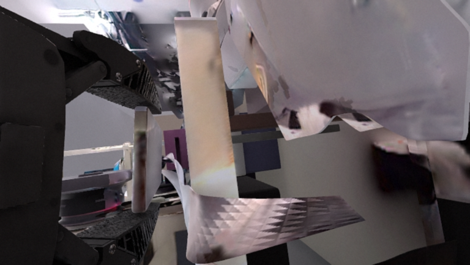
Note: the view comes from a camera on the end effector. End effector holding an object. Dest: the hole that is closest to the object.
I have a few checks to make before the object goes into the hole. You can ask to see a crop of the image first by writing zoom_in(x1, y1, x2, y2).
zoom_in(70, 90, 190, 210)
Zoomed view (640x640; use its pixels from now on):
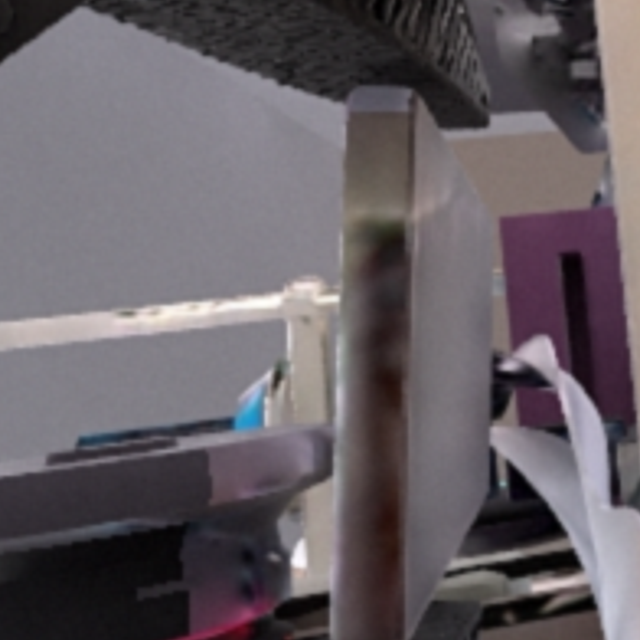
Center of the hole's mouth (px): (577, 338)
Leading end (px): (474, 355)
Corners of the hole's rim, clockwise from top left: (556, 252), (581, 250), (598, 425), (573, 429)
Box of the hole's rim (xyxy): [556, 250, 598, 429]
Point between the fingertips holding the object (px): (488, 359)
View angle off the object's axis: 4°
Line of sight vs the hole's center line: 4°
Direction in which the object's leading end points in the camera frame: [-0.27, 0.10, 0.96]
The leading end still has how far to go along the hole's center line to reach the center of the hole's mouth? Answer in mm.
Hard to tell when looking along the axis: probably 175 to 228 mm. A side view would help.
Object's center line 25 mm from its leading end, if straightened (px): (458, 355)
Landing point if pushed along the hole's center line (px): (544, 353)
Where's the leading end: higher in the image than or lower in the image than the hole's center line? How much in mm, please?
6.5 mm lower
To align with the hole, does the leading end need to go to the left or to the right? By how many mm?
14.1 mm right
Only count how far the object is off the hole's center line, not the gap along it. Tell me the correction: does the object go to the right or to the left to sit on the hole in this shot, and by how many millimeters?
To the right, 14.1 millimeters
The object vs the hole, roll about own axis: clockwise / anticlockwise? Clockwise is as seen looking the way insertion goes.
Clockwise
